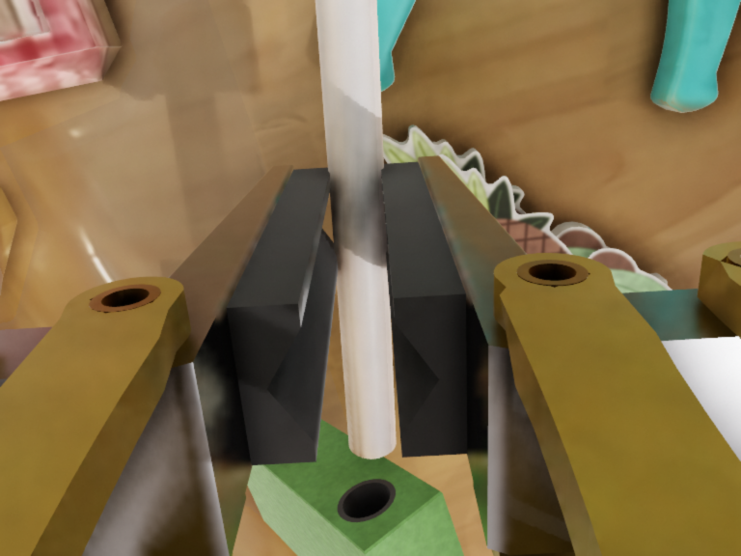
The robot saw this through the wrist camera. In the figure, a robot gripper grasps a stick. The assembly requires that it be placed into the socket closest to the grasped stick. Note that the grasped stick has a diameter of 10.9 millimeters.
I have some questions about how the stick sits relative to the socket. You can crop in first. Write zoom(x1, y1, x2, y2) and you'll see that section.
zoom(190, 246, 500, 556)
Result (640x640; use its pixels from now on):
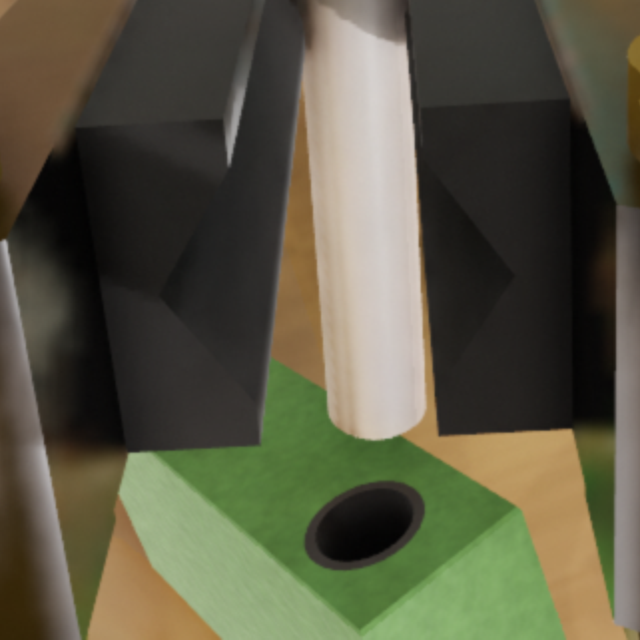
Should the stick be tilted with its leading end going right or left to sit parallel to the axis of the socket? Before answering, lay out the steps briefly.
Leading end at [377, 412]
30 mm back along its center line: [363, 172]
If it were straight, that would be at [290, 181]
The difference has a component of 70.0 px right
At about 9.53 px/mm, that's 70.0 / 9.53 = 7.3 mm
Its rear end leans asin(7.3 / 30) = 14° that way, so its leading end points left
Answer: Right
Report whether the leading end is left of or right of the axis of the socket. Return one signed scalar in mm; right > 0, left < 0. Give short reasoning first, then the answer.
Leading end at [377, 412], socket at [364, 523]
Gap along the axis ≈ 11.6 mm
Pushed straight in, it lands at [408, 494]
Its miss has a component of 51.7 px right
Scale that way ≈ 8.79 px/mm
Offset = 51.7 / 8.79 = 5.9 mm
Answer: +5.9
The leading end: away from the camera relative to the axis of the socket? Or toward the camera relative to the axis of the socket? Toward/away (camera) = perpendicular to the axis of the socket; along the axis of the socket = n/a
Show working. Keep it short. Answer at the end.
Leading end at [377, 412], socket at [364, 523]
Gap along the axis ≈ 11.6 mm
Pushed straight in, it lands at [408, 494]
Its miss has a component of 10.0 px away from the camera
Scale that way ≈ 5.37 px/mm
Offset = 10.0 / 5.37 = 1.9 mm
Answer: Away
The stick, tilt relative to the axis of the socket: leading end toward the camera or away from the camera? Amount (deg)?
5 degrees away
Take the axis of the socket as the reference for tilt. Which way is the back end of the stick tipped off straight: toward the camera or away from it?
The back end is tipped toward the camera.
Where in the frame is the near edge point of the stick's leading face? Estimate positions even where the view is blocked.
[388, 442]
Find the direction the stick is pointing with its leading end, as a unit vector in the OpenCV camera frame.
[0.05, 0.93, 0.36]
